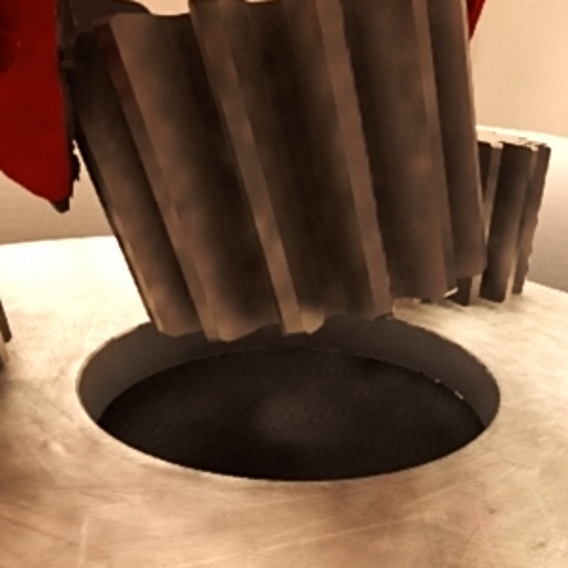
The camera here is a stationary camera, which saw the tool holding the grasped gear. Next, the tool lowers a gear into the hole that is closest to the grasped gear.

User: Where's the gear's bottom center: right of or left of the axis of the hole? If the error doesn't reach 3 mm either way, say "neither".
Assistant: neither

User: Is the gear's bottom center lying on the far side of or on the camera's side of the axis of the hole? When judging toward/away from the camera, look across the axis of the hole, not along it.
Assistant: far side

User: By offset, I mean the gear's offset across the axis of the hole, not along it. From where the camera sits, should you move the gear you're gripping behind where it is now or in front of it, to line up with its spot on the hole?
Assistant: In front

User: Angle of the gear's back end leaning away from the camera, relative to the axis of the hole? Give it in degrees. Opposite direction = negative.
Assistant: 4

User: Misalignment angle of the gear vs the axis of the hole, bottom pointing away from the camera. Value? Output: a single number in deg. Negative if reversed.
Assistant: -4

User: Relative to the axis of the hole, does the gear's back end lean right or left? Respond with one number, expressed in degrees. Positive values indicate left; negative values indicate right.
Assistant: 14

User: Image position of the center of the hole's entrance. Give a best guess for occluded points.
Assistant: (305, 368)

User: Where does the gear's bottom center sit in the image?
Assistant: (323, 283)

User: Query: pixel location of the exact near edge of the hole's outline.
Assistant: (301, 481)

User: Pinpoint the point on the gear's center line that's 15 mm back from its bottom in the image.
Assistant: (291, 147)

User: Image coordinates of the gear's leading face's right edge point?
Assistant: (484, 254)

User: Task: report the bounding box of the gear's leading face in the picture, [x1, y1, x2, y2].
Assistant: [153, 243, 487, 342]

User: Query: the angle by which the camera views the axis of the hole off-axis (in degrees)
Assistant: 66°

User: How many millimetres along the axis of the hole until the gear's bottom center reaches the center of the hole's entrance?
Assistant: 9.5 mm

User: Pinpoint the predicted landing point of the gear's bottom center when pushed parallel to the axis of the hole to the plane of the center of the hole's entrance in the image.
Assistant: (323, 353)

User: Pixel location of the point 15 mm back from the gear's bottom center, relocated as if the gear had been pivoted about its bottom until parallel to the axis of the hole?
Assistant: (324, 148)

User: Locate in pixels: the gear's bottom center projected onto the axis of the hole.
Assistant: (304, 294)
